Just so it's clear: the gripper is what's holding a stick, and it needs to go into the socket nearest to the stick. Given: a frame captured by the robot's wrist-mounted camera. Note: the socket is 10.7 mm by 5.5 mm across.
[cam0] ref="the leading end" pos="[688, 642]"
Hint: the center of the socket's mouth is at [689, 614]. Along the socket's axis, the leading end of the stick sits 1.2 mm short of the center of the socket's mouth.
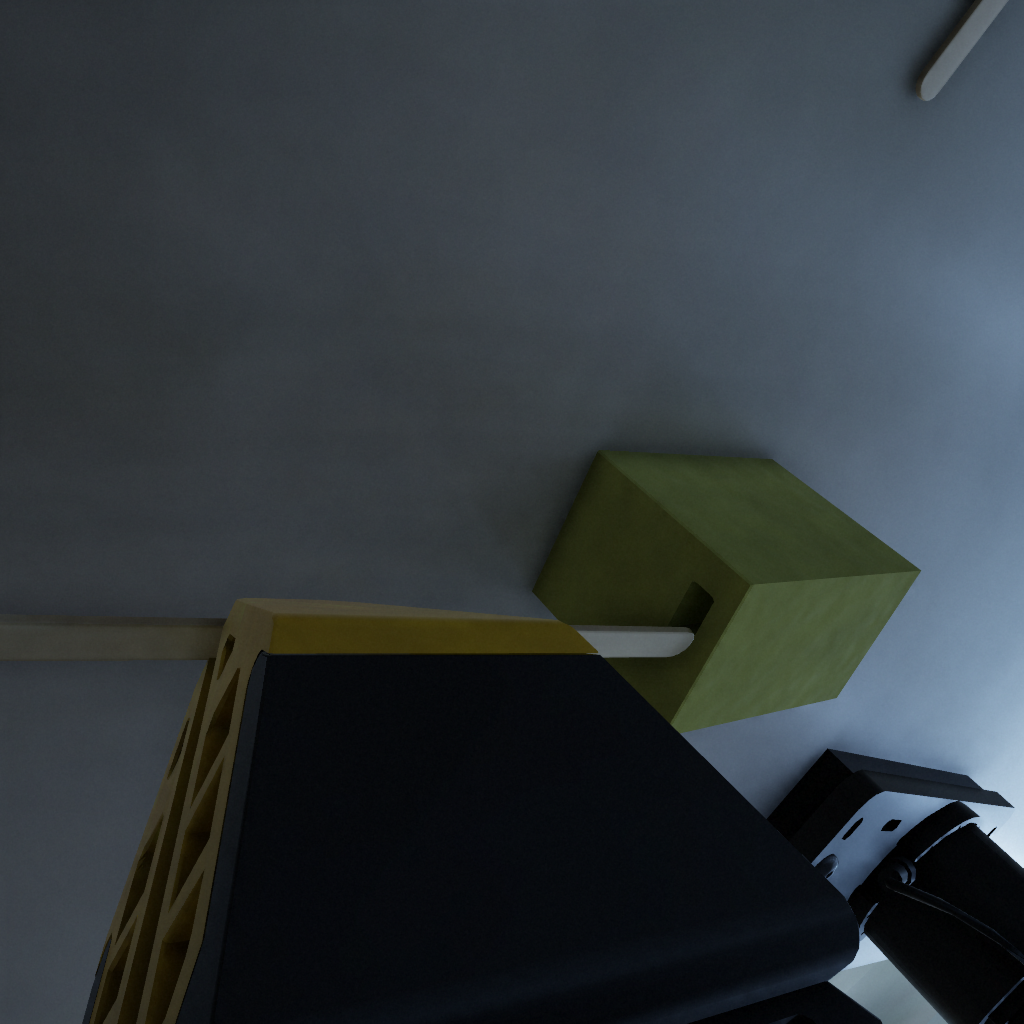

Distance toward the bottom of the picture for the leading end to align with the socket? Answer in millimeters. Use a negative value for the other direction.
-4.5

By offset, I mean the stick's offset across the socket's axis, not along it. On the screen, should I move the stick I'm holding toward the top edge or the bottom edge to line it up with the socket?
top

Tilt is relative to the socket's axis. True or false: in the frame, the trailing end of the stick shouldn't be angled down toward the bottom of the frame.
False

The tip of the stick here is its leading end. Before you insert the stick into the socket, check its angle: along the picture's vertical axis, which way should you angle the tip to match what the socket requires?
Up

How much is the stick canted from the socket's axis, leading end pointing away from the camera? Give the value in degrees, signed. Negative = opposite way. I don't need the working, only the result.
-3

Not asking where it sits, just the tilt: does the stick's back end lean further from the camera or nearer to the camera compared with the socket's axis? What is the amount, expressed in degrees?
Further, 3 deg

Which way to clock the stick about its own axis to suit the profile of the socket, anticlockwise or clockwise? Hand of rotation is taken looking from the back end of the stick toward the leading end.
Anticlockwise

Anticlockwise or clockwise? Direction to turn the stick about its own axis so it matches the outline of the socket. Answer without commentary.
Anticlockwise
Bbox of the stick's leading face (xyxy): [677, 628, 699, 656]
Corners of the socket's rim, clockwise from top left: [693, 579], [715, 599], [686, 649], [665, 629]
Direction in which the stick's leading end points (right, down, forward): [0.80, 0.08, 0.60]
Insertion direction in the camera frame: [0.75, 0.00, 0.66]
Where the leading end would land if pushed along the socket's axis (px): [693, 641]
